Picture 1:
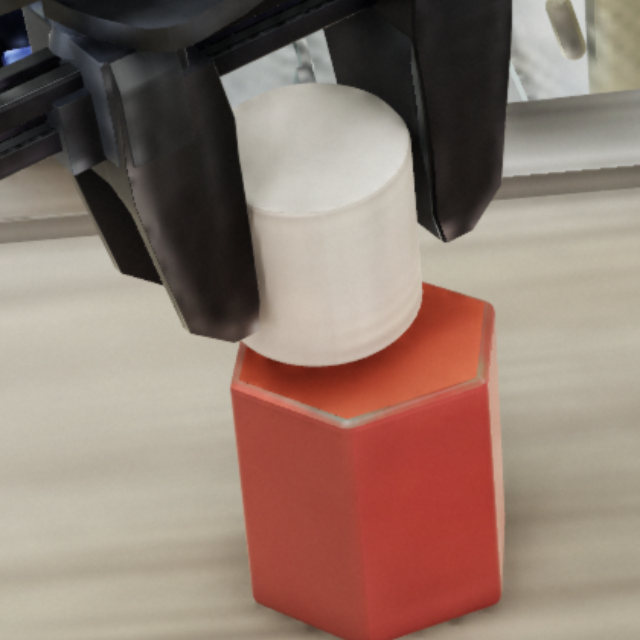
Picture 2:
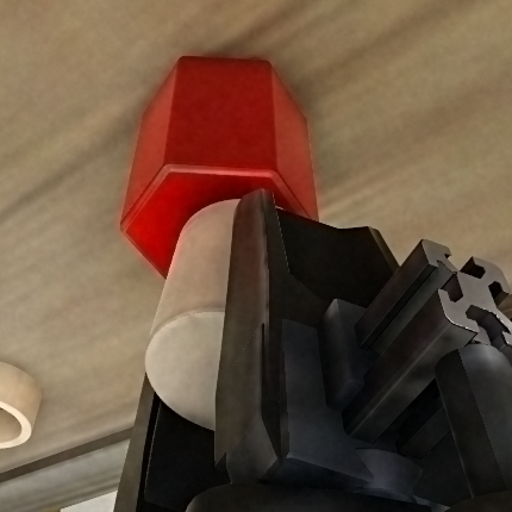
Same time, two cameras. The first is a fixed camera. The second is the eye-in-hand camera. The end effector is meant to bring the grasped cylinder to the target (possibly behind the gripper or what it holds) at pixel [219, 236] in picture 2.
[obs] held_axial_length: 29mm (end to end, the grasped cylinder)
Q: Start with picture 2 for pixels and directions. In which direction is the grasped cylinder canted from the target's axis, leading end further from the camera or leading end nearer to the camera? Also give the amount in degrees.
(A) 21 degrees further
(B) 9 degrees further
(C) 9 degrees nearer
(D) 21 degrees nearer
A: B
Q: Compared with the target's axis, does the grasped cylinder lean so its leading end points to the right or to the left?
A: Right
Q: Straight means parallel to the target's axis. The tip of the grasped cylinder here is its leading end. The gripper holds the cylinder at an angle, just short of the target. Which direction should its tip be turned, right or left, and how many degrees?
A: Left, 6 degrees
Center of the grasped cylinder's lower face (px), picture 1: [323, 300]
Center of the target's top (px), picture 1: [363, 340]
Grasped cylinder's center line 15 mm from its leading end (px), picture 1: [315, 223]
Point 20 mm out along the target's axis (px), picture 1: [353, 221]
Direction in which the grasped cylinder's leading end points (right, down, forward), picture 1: [0.12, 0.73, 0.67]
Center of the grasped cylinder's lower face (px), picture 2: [248, 255]
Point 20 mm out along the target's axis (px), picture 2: [215, 319]
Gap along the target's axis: 5.4 mm
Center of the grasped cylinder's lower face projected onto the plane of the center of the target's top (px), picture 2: [248, 234]
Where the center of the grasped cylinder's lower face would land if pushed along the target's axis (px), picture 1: [326, 332]
